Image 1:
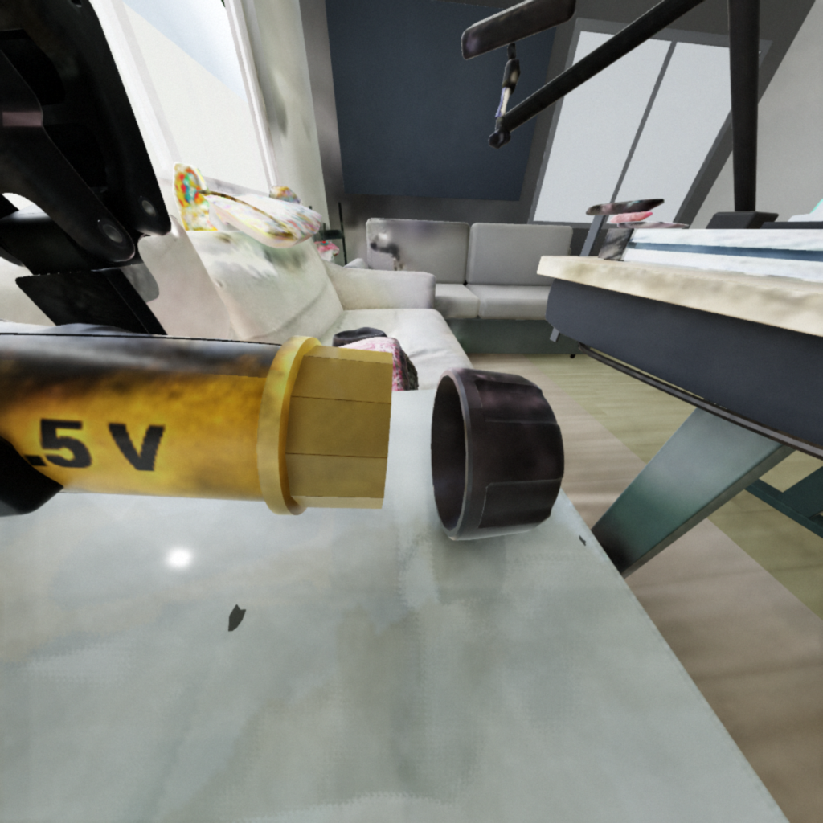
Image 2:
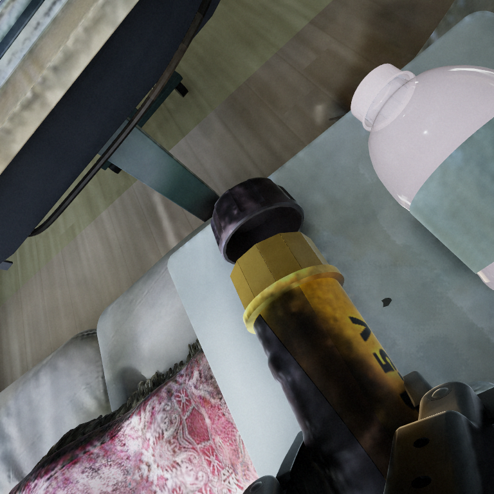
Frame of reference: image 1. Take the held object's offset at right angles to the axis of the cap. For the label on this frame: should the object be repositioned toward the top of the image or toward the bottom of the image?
Bottom
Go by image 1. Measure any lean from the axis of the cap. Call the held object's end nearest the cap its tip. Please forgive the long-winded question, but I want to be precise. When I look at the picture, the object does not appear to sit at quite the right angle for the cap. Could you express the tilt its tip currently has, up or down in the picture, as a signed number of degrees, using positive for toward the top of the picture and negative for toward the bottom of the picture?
-3°
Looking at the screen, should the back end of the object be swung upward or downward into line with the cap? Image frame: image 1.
downward
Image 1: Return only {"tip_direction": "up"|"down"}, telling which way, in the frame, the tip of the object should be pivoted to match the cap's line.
{"tip_direction": "up"}
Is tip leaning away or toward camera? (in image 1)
away
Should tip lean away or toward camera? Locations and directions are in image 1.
toward
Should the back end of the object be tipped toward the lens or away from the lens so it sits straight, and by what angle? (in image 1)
Away from the lens, 3°
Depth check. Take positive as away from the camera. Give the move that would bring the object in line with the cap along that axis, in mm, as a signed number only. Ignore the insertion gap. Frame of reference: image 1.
+2
